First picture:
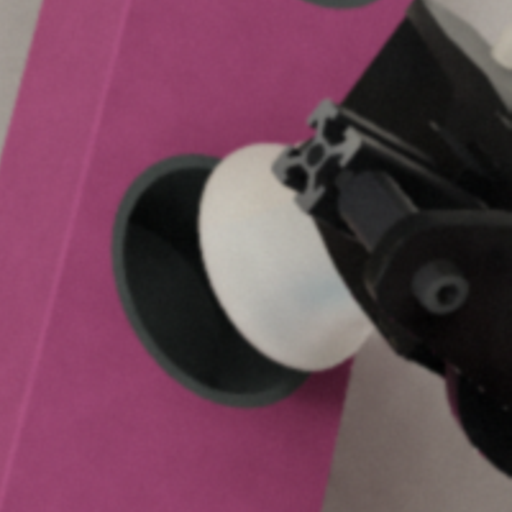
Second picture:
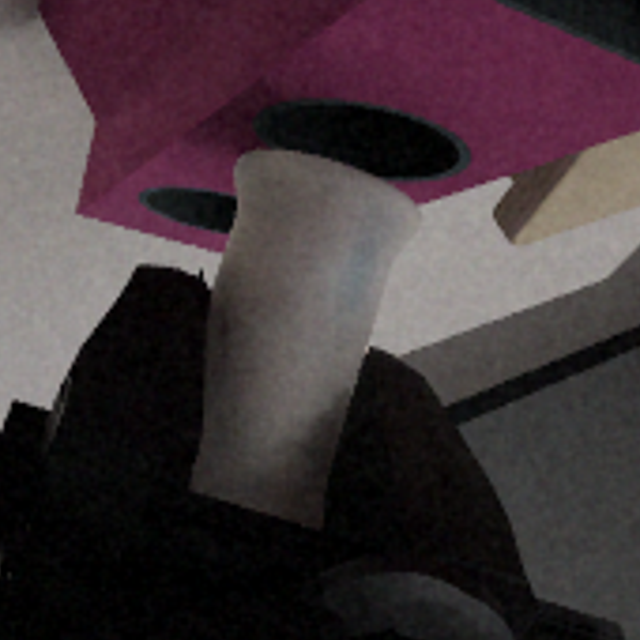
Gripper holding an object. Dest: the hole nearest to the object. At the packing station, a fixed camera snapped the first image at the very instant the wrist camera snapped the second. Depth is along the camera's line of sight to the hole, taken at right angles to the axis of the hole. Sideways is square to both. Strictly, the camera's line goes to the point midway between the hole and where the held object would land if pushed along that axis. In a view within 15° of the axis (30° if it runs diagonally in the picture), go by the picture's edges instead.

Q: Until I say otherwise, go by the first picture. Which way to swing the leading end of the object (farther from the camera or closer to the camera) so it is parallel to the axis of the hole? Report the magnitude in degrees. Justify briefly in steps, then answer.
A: If it were straight, the object would be seen about 44° from end-on
It's seen about 51° from end-on
Its rear end leans 51 - 44 = 7° farther from the camera, so its leading end points closer to the camera
So: 7° farther
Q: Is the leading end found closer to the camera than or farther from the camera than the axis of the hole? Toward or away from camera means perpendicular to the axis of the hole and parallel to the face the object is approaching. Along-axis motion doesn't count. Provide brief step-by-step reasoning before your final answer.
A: The first picture: leading end at (281, 259), hole at (220, 280)
The second picture: leading end at (330, 189), hole at (361, 144)
Let g be the gap along the axis, d the offset away from the first picture's camera, and s the offset downward in the first picture
s ≈ 1.3 mm
In the first picture it looks 7.8 mm out along the axis: 0.68 g + 0.73 d = 7.8
In the second picture it looks -3.5 mm across the axis (right is positive): -0.91 d - 0.42 s = -3.5
Solving: g = 8.0 mm, d = 3.2 mm
So: Farther
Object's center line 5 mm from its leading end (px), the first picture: (309, 247)
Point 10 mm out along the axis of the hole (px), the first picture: (269, 254)
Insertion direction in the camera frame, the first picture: [-0.51, 0.30, 0.81]
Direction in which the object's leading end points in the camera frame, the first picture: [-0.61, 0.29, 0.74]
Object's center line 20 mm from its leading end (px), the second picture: (291, 312)
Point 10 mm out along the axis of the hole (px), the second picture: (351, 206)
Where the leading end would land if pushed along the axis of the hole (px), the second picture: (339, 141)
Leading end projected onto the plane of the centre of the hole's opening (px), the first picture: (242, 280)
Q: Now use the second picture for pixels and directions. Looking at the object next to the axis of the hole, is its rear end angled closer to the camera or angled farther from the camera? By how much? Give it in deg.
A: 0°
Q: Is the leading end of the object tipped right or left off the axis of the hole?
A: Right
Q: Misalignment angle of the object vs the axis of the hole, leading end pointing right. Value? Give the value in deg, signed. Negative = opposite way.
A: +7
